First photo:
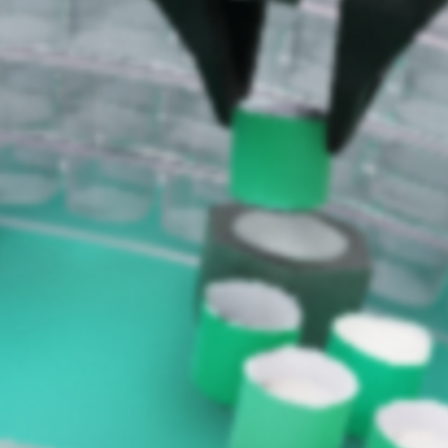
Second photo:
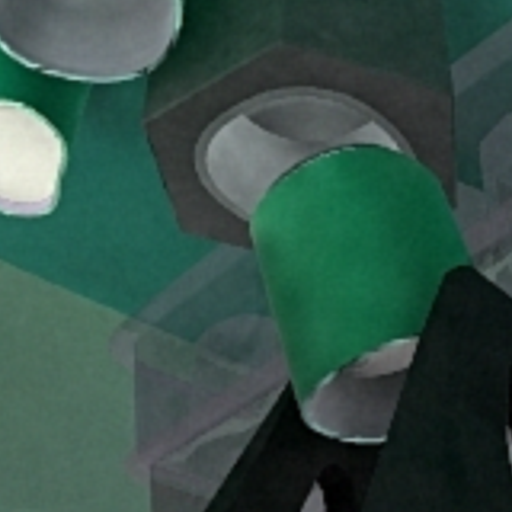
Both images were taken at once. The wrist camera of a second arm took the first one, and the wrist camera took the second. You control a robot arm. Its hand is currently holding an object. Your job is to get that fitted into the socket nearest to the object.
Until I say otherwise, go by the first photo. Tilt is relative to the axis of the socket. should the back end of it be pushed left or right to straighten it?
right

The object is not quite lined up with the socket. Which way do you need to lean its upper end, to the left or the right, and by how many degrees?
To the right, 5°

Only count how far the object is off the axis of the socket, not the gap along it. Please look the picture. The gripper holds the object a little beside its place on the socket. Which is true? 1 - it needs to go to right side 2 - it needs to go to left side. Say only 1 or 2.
1

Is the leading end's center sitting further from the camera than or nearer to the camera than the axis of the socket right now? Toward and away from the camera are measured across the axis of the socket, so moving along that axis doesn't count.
Further

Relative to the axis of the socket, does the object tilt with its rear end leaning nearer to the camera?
No

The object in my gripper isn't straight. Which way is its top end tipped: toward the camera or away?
Away from the camera.

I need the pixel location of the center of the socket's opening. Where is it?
(290, 234)

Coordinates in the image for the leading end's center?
(277, 208)

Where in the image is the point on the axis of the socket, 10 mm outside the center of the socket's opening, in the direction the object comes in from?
(296, 209)

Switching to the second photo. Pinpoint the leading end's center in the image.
(341, 192)

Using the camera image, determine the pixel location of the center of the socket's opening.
(306, 169)

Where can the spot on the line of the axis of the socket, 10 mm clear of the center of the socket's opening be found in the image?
(307, 217)

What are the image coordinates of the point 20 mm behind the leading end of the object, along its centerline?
(377, 298)

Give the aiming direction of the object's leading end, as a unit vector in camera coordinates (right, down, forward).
[-0.33, -0.76, 0.56]

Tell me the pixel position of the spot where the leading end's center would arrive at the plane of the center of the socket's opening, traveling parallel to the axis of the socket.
(340, 155)

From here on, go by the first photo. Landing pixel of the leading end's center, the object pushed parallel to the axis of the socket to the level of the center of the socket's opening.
(273, 226)
